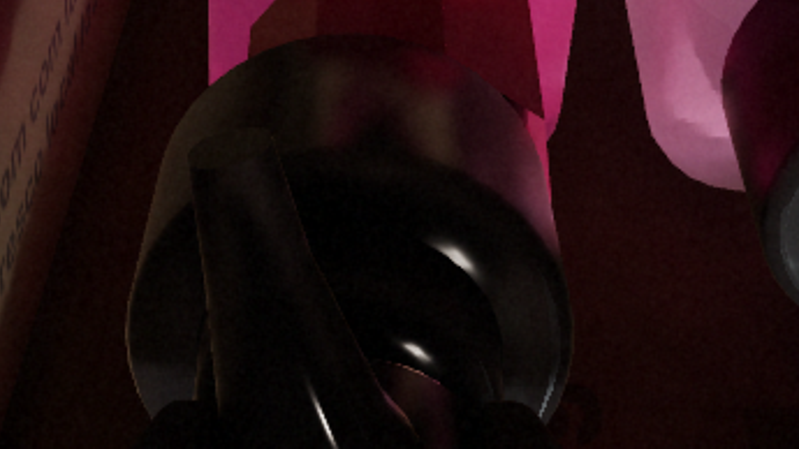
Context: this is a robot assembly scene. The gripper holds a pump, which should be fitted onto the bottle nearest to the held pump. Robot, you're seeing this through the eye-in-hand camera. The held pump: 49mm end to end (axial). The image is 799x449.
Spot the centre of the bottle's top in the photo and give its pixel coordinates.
[397, 183]
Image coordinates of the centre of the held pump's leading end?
[351, 212]
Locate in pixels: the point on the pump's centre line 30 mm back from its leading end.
[348, 416]
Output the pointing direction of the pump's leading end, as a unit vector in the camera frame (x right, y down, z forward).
[0.02, -0.40, 0.92]
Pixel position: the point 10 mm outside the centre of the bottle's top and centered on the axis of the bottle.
[398, 259]
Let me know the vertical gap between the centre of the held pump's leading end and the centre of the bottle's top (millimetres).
4 mm
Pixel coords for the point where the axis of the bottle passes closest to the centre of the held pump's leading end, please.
[397, 211]
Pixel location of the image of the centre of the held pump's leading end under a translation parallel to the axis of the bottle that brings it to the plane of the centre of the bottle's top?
[351, 184]
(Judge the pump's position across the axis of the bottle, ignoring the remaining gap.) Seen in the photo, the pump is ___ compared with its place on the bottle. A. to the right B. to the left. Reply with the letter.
B
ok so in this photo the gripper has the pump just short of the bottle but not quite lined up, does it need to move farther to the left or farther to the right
farther to the right
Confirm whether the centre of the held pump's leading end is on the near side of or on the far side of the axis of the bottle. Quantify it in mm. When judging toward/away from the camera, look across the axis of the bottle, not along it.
0 mm
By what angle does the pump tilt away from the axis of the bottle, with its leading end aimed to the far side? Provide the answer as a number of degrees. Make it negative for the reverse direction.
12
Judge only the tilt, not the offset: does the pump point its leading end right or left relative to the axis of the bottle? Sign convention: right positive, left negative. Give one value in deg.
0
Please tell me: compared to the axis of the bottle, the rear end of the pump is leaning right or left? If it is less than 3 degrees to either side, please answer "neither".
neither
